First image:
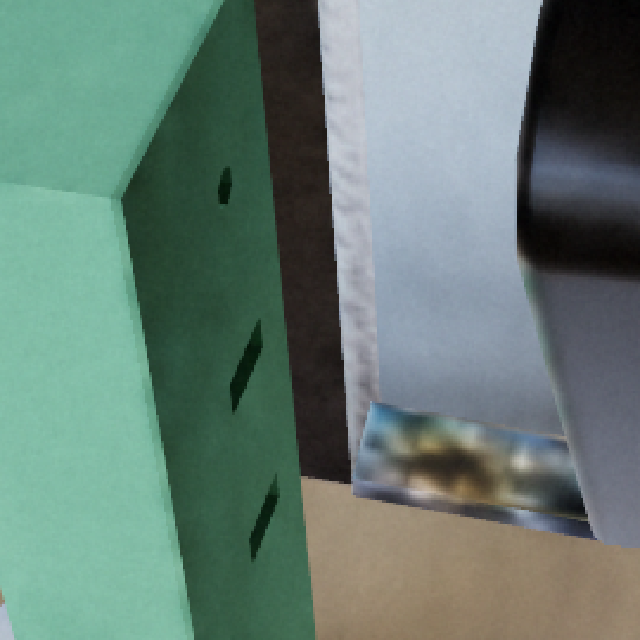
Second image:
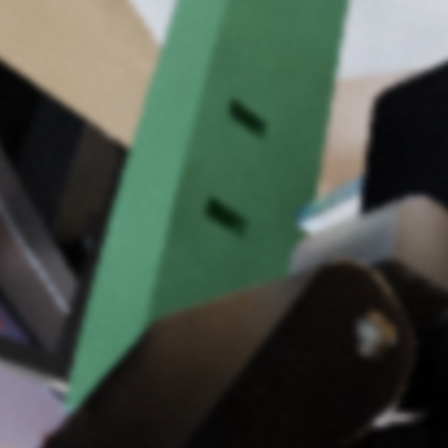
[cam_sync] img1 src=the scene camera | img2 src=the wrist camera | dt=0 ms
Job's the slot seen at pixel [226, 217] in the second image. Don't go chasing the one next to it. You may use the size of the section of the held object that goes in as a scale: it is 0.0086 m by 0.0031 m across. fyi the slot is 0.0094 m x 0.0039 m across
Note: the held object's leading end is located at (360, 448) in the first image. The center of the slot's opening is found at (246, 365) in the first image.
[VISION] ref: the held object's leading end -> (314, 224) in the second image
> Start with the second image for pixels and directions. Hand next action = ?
Swing the held object's tail end 6° toward the bottom of the picture, pivoting on its leading end. Roll it 10° clockwise, as seen from its tail end. Shift the held object 6.1 mm toward the top of the picture and 5.9 mm to the near side. Then push it straight in.
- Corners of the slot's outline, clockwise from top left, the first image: (259, 316), (262, 346), (233, 416), (229, 385)
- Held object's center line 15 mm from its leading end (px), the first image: (526, 479)
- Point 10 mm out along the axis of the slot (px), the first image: (350, 382)
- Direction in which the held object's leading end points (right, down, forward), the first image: [-0.98, -0.18, 0.03]
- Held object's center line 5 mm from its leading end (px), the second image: (335, 214)
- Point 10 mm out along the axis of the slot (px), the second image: (267, 202)
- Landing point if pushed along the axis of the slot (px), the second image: (259, 243)
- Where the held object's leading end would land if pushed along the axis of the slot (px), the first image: (218, 424)
